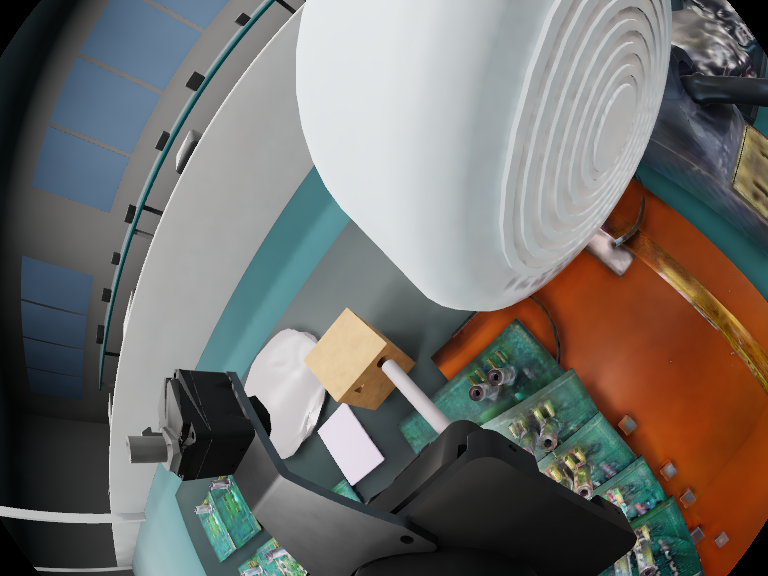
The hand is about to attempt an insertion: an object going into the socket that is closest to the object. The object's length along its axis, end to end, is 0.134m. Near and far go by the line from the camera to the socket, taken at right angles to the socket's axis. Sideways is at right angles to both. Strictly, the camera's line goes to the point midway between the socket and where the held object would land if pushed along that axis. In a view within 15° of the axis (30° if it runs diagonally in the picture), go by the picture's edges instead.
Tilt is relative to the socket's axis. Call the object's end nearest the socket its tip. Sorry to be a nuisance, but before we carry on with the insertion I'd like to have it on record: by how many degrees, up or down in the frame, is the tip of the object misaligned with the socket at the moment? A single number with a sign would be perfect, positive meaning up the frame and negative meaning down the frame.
+5°

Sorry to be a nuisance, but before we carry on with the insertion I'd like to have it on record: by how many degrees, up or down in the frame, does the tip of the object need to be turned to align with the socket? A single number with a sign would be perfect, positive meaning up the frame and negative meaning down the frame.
-5°

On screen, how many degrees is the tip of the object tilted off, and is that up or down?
5°, up

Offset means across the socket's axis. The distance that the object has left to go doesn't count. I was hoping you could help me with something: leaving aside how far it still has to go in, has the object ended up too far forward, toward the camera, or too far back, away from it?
forward

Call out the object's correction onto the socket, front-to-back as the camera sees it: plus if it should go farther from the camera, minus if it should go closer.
+8 mm

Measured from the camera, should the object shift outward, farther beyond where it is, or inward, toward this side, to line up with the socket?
Outward
